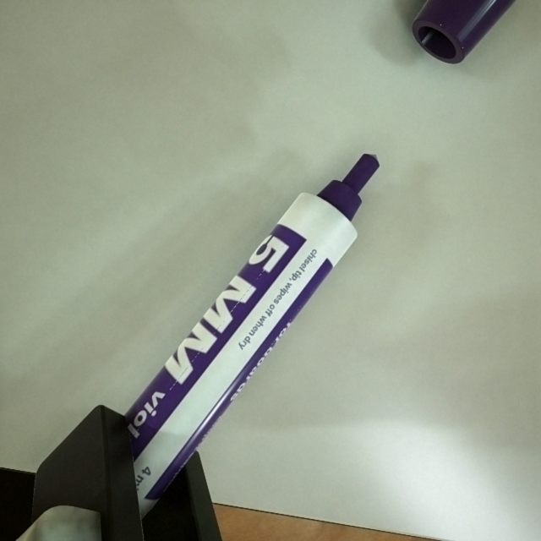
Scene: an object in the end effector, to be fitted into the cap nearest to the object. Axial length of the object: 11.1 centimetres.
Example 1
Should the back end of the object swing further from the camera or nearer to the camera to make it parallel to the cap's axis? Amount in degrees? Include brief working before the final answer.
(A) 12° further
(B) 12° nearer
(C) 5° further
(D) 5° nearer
If it were straight, the object would be seen about 78° from end-on
It's seen about 66° from end-on
Its back end leans 78 - 66 = 12° nearer to the camera, so its leading end points further from the camera
Answer: A
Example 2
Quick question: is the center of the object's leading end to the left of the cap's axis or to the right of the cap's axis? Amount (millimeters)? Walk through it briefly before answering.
Leading end at (375, 154), cap at (436, 42)
Gap along the axis ≈ 31.4 mm
Pushed straight in, it lands at (459, 45)
Its miss has a component of 19.9 px to the right
Scale that way ≈ 4.14 px/mm
Offset = 19.9 / 4.14 = 4.8 mm
Answer: 4.8 mm right
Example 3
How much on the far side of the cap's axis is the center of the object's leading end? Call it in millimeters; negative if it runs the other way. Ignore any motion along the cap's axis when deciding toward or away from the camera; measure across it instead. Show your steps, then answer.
Leading end at (375, 154), cap at (436, 42)
Gap along the axis ≈ 31.4 mm
Pushed straight in, it lands at (459, 45)
Its miss has a component of 11.5 px nearer to the camera
Scale that way ≈ 2.01 px/mm
Offset = 11.5 / 2.01 = 5.7 mm
Answer: -5.7
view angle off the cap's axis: 66°
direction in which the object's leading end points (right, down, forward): [0.61, -0.78, 0.11]
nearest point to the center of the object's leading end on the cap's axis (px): (357, 146)
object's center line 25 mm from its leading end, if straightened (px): (312, 236)
